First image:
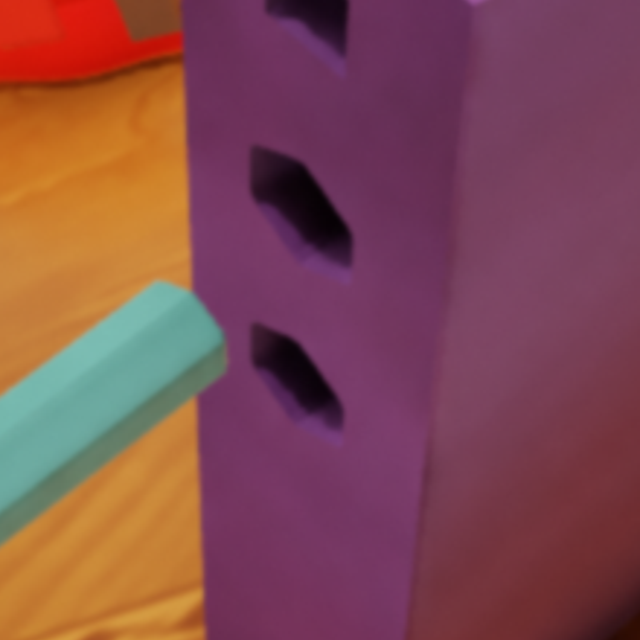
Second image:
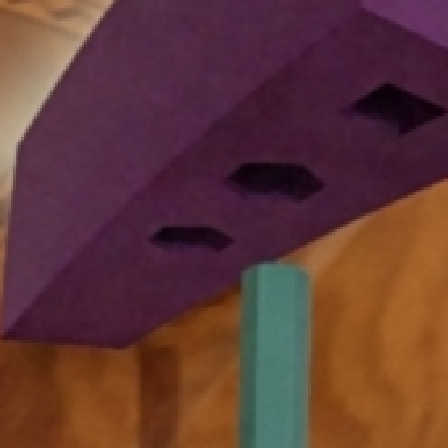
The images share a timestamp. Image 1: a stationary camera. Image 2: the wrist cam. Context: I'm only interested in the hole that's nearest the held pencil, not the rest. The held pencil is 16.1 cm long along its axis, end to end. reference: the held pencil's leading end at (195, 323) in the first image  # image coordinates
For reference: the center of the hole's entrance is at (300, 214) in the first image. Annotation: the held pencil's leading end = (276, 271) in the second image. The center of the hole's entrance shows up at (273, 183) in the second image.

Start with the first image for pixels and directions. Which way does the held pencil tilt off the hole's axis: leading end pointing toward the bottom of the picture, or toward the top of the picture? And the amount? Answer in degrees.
up, 2°

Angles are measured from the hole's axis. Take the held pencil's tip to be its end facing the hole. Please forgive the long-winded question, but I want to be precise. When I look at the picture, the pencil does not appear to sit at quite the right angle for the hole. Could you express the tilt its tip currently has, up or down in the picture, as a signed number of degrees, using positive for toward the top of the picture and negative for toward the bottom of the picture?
+2°

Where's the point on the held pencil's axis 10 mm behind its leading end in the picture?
(97, 397)

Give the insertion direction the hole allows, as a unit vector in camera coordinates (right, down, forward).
[0.72, -0.56, 0.41]

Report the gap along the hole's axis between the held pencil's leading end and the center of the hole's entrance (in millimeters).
12.5 mm

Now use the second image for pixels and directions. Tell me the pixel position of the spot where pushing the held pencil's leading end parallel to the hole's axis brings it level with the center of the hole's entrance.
(279, 190)

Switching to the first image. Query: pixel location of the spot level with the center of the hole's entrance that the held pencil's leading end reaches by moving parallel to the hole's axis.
(315, 239)

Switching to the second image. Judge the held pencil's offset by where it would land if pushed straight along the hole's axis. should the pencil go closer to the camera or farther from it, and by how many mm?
closer to the camera, 2.1 mm
